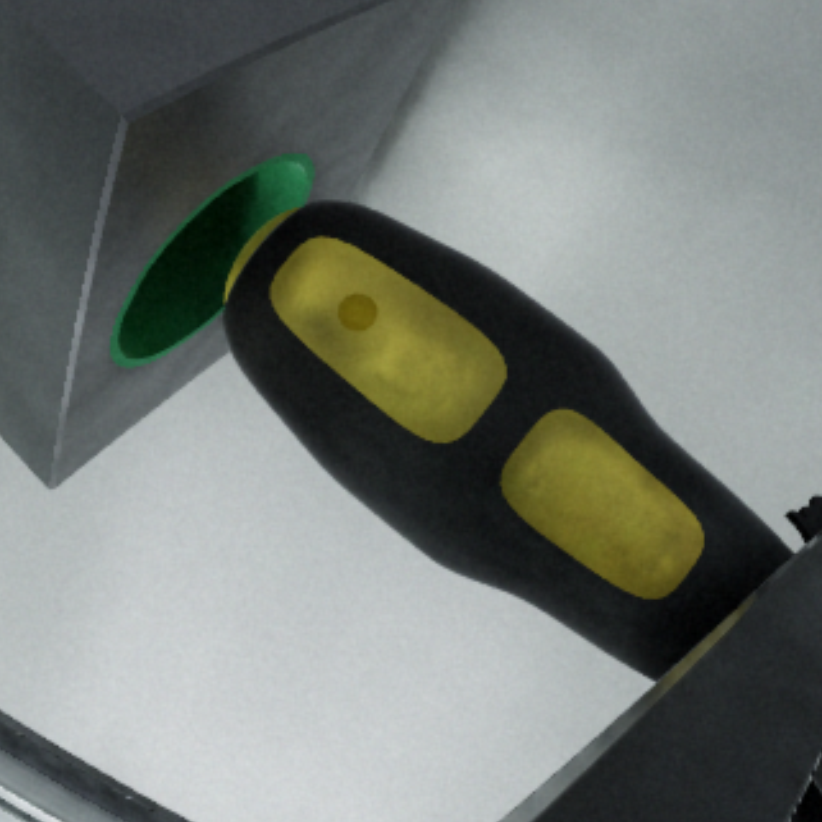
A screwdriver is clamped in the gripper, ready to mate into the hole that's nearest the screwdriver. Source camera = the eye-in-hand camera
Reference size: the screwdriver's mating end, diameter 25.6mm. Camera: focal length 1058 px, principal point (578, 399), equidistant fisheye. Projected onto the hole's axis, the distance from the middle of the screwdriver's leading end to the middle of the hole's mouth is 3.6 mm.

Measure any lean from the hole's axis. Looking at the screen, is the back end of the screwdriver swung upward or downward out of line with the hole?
upward
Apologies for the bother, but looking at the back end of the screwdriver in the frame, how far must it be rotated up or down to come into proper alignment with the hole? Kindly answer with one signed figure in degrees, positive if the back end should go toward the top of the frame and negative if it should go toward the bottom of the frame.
-5°
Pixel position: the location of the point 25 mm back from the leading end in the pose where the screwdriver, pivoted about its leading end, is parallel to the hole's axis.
(433, 417)
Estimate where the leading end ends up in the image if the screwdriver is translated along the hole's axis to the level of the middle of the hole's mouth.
(228, 224)
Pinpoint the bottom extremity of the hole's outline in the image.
(127, 359)
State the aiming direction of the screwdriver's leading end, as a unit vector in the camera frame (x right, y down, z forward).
[-0.79, -0.61, 0.00]
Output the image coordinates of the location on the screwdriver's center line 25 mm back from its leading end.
(446, 400)
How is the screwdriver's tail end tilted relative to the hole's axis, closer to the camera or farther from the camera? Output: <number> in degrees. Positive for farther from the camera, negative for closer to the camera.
-1
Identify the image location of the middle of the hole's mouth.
(214, 262)
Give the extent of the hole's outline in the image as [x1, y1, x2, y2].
[119, 162, 305, 359]
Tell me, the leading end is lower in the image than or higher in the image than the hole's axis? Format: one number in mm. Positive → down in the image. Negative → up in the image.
-3.8
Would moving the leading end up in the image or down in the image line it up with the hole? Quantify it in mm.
3.8 mm down
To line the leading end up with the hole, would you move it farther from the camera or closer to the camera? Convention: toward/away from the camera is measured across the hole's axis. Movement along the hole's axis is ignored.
farther
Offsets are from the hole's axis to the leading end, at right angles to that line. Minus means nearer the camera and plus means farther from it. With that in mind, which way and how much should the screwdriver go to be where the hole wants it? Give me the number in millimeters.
+5.2 mm
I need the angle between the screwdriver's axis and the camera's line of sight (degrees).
71
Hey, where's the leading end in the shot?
(252, 247)
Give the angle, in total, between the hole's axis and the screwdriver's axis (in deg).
5
